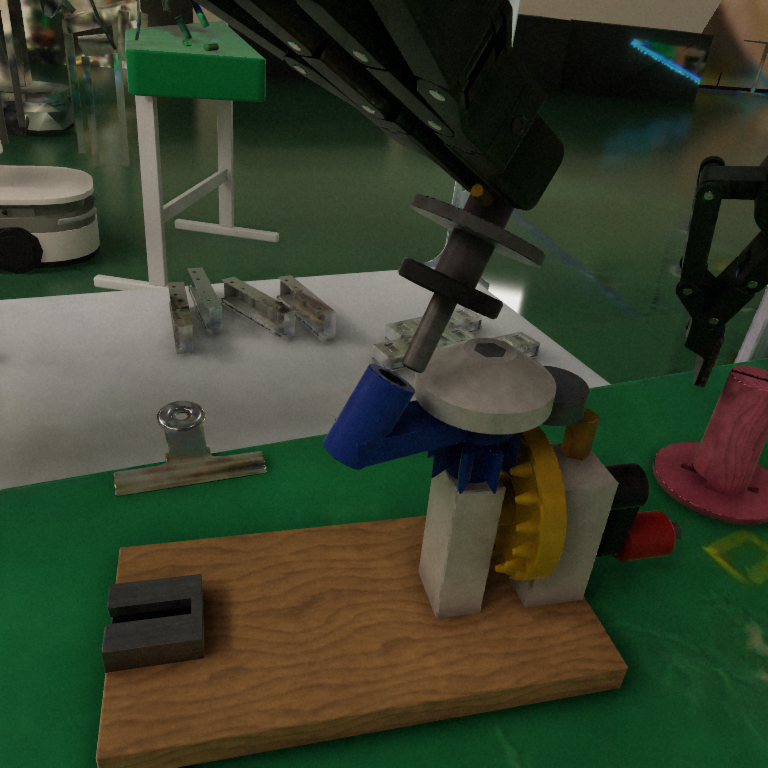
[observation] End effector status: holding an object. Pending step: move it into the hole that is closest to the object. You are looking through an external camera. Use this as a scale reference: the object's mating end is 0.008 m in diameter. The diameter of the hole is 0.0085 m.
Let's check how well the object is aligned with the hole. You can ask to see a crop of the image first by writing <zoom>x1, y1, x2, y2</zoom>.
<zoom>340, 300, 490, 450</zoom>
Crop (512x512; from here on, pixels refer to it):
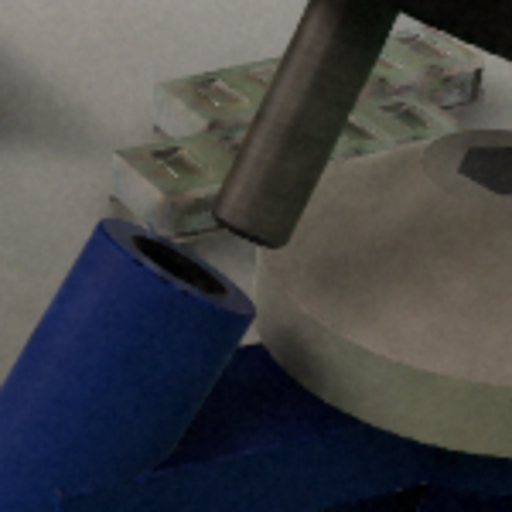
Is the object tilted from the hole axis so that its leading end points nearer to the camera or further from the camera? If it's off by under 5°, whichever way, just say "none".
none
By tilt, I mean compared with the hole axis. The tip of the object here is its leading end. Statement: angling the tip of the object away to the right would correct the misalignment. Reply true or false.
false
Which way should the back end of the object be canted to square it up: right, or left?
It should be canted right.
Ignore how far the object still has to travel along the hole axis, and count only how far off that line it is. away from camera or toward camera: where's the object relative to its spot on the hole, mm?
away from camera, 3.4 mm
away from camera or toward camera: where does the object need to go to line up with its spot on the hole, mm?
toward camera, 3.4 mm
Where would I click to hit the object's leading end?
(245, 234)
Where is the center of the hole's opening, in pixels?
(179, 266)
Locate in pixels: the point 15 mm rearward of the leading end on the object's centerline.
(315, 88)
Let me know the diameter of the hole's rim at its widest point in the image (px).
95
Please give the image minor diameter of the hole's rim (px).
21
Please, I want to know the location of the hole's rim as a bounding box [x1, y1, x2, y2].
[138, 241, 220, 292]
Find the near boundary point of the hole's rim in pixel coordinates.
(173, 276)
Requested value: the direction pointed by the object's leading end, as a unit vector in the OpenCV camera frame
[-0.42, 0.89, 0.18]
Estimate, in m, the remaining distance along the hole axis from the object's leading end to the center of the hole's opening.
0.0051 m
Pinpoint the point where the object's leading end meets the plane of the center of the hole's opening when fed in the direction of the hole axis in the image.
(218, 280)
